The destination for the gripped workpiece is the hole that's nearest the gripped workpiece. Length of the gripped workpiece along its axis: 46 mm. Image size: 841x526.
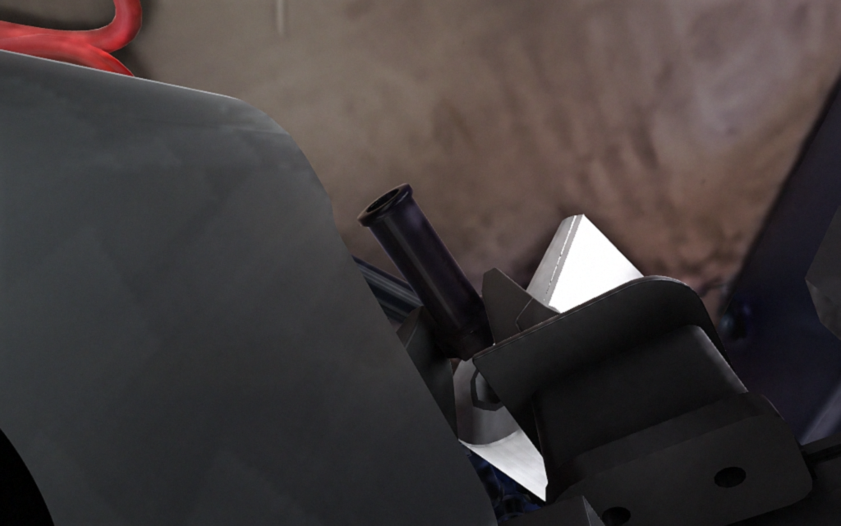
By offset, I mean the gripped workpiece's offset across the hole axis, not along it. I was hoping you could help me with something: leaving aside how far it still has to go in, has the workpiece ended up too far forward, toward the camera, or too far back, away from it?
back
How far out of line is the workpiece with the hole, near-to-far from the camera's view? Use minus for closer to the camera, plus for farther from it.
+4.4 mm
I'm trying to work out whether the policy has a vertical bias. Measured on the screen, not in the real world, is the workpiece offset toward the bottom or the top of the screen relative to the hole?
Top
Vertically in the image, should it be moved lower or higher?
Lower
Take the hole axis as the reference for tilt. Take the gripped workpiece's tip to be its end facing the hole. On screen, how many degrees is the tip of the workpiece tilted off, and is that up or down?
14°, down
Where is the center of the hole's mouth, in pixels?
[503, 369]
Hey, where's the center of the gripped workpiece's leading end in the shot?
[477, 337]
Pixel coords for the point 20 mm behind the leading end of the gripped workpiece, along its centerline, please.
[438, 281]
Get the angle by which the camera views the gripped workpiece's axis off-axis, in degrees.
62
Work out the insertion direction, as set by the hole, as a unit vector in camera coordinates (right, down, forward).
[0.72, 0.60, 0.34]
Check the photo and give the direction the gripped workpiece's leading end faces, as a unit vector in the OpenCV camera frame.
[0.54, 0.78, 0.31]
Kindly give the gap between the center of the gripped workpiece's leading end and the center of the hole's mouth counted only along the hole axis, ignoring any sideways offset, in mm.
9.8
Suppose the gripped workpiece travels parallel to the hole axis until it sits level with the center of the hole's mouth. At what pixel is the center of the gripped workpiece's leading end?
[501, 357]
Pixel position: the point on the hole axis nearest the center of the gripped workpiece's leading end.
[478, 349]
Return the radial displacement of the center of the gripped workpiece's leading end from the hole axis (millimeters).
5.0
